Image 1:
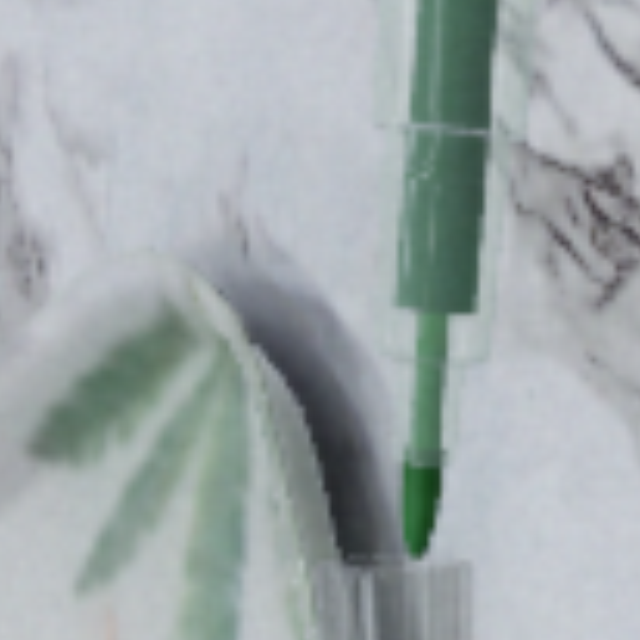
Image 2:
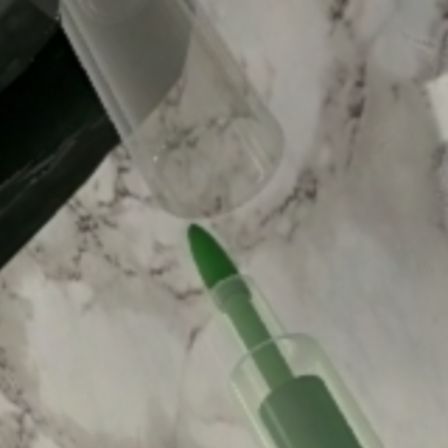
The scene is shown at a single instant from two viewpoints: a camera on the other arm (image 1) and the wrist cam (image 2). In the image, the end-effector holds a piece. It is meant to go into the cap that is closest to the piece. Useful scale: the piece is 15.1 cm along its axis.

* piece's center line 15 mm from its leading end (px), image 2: [284, 386]
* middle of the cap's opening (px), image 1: [395, 564]
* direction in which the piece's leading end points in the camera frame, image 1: [-0.09, 0.98, 0.18]
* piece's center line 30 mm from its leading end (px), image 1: [452, 83]
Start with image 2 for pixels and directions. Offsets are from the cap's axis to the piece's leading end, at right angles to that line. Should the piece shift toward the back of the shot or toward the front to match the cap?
Toward the front
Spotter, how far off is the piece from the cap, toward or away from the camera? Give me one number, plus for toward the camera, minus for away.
-3.2 mm
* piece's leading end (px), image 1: [416, 560]
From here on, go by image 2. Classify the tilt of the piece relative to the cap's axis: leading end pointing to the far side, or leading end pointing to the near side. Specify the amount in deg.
near side, 6 degrees
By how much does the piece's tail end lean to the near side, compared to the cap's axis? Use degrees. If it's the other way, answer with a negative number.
-6
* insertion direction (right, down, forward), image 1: [0.01, 0.99, 0.15]
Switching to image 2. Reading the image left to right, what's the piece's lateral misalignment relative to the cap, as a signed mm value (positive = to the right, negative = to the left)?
-3.9 mm
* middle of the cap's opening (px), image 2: [218, 165]
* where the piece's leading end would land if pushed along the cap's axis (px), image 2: [187, 218]
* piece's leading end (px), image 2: [190, 224]
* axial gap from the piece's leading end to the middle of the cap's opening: 0.6 mm
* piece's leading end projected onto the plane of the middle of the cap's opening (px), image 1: [416, 570]
